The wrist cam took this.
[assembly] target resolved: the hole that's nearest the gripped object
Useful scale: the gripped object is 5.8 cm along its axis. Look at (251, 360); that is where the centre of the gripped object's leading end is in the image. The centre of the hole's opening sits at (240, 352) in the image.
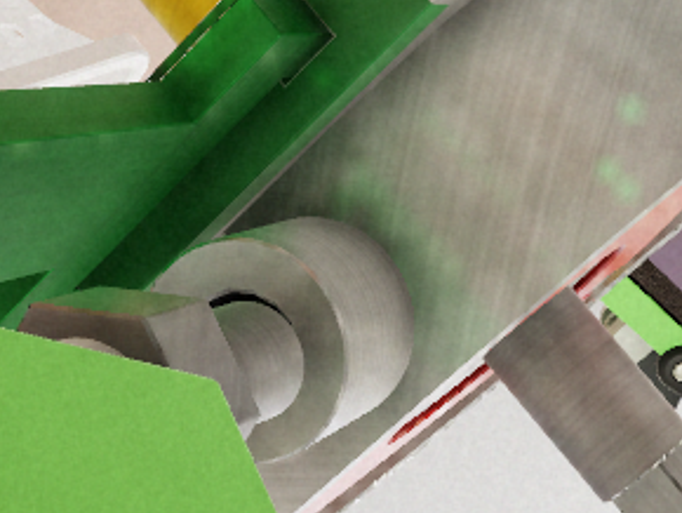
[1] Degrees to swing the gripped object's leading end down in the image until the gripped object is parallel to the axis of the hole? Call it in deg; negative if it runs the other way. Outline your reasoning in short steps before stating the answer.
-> Leading end at (251, 360)
10 mm back along its center line: (191, 382)
If it were straight, that would be at (196, 380)
The difference has a component of 0.2 px down in the image
At about 12.94 px/mm, that's 0.2 / 12.94 = 0.0 mm
Its back end leans asin(0.0 / 10) = 0° that way
So: 0
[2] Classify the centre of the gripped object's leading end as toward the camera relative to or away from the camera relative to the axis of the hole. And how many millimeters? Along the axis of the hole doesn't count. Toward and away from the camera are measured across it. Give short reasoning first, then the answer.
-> Leading end at (251, 360), hole at (240, 352)
Gap along the axis ≈ 5.4 mm
Pushed straight in, it lands at (278, 349)
Its miss has a component of 36.6 px toward the camera
Scale that way ≈ 10.42 px/mm
Offset = 36.6 / 10.42 = 3.5 mm
So: toward, 3.5 mm
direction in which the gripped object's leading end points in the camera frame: [0.37, -0.18, 0.91]
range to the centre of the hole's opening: 14.9 cm
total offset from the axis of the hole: 3.6 mm
